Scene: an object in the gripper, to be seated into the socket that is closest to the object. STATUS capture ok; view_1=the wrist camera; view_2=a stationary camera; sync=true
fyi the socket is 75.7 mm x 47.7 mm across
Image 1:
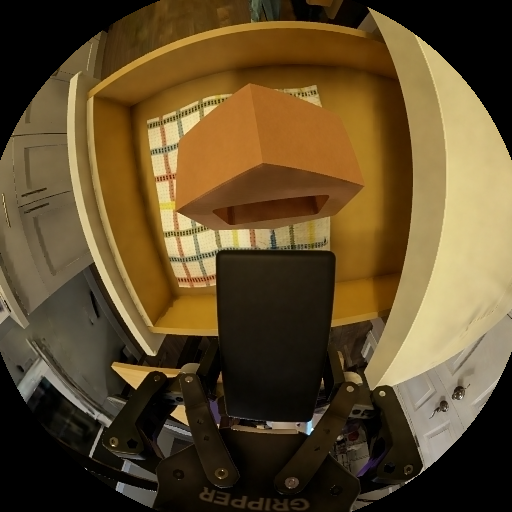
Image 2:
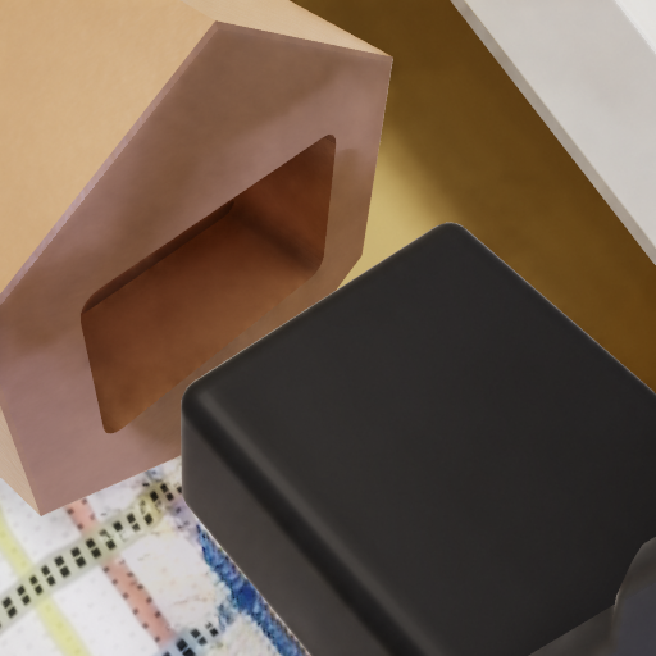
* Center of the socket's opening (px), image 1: [272, 211]
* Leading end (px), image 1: [276, 249]
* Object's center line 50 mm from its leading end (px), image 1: [275, 317]
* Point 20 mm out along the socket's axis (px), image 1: [275, 238]
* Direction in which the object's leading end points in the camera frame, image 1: [0.00, -1.00, -0.04]
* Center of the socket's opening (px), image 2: [222, 283]
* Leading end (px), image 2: [311, 351]
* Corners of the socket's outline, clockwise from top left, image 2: [76, 304], [337, 127], [322, 268], [106, 441]
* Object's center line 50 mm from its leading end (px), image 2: [477, 521]
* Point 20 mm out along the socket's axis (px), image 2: [287, 330]
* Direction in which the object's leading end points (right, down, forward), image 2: [-0.66, -0.66, 0.36]
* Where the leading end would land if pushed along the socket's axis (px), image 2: [221, 286]
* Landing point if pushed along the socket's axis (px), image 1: [271, 211]
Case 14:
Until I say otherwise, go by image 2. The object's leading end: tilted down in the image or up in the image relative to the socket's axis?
Up
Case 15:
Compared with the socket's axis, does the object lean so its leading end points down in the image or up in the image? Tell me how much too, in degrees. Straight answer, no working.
Up, 9 degrees
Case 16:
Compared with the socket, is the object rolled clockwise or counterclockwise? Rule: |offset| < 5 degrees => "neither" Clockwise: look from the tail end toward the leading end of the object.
neither
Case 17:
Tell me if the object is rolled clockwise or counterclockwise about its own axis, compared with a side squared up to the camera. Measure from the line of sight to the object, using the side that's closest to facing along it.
Clockwise
